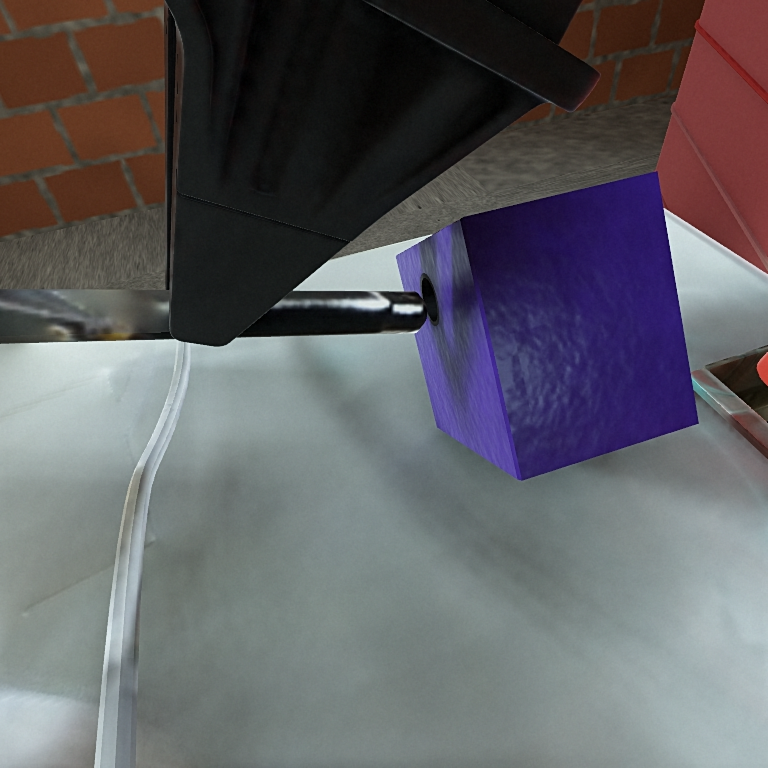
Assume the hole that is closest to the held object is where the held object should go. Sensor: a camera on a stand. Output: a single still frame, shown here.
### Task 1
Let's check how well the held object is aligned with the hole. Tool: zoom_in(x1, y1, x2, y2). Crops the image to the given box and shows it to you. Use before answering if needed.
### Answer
zoom_in(280, 220, 490, 430)
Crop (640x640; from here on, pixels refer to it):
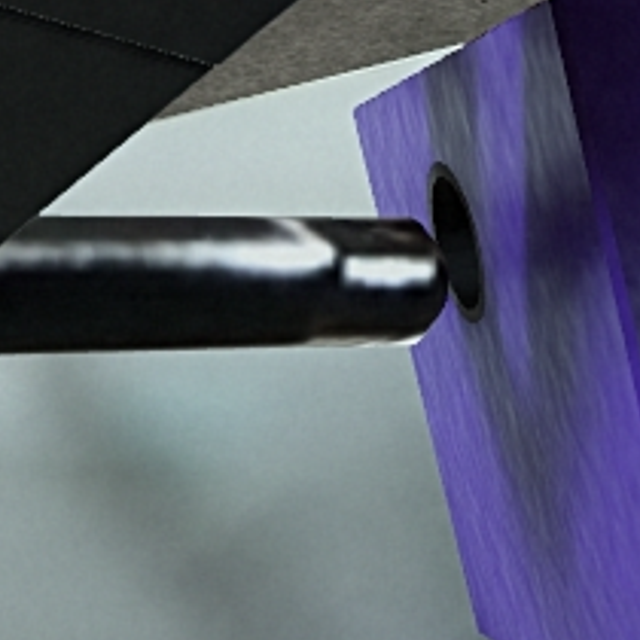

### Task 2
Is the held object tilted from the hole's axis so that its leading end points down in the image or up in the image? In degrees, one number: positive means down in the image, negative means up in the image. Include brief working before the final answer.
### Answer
Leading end at (431, 281)
30 mm back along its center line: (56, 285)
If it were straight, that would be at (59, 378)
The difference has a component of 90.1 px up in the image
At about 13.65 px/mm, that's 90.1 / 13.65 = 6.6 mm
Its rear end leans asin(6.6 / 30) = 13° that way, so its leading end points down in the image
Answer: 13

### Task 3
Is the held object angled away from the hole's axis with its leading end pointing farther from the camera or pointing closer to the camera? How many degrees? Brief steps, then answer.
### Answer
If it were straight, the held object would be seen about 75° from end-on
It's seen about 64° from end-on
Its rear end leans 75 - 64 = 11° closer to the camera, so its leading end points farther from the camera
Answer: 11 deg farther

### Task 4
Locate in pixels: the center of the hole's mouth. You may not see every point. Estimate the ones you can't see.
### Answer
(455, 243)

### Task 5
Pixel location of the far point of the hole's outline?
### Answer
(437, 248)

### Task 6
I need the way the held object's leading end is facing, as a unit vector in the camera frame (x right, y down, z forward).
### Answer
[0.93, -0.06, 0.37]

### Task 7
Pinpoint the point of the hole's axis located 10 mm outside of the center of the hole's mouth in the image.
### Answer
(335, 274)

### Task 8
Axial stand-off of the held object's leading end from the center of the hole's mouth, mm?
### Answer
3.0 mm

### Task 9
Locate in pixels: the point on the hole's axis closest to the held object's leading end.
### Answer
(420, 252)
